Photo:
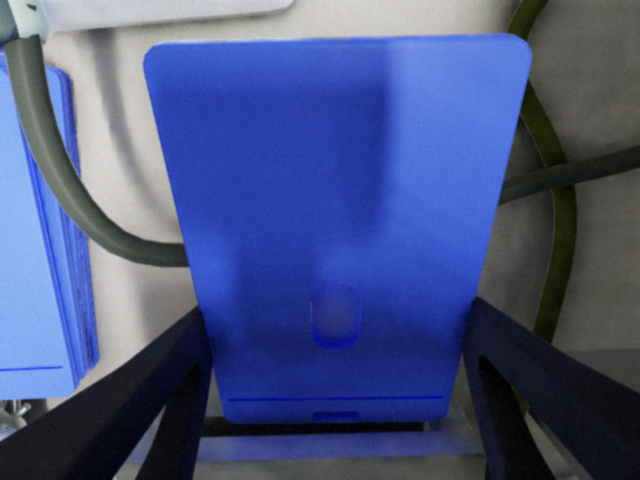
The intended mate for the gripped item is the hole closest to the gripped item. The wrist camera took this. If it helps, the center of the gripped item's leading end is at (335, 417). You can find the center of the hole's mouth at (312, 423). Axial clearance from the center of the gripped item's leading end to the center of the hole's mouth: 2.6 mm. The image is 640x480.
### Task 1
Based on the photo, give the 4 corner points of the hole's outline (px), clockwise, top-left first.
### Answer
(199, 417), (423, 411), (431, 430), (192, 437)

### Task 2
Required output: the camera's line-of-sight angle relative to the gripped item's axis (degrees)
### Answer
34°

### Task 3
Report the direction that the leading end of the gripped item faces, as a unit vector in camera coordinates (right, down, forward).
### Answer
[0.02, 0.83, 0.56]

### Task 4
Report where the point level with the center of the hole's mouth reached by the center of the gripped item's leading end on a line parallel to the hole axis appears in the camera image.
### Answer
(335, 424)

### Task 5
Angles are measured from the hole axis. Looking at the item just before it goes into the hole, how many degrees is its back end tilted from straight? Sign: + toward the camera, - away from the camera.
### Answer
+19°

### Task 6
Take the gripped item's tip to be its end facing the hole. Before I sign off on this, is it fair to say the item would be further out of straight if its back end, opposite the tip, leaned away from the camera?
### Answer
No

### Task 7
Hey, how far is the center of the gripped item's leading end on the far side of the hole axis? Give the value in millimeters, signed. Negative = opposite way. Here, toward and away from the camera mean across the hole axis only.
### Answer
-0.4

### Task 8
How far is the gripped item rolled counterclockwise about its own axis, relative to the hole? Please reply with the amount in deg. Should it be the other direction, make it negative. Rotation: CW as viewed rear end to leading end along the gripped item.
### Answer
-2

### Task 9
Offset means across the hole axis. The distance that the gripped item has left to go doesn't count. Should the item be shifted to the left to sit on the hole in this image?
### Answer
Yes
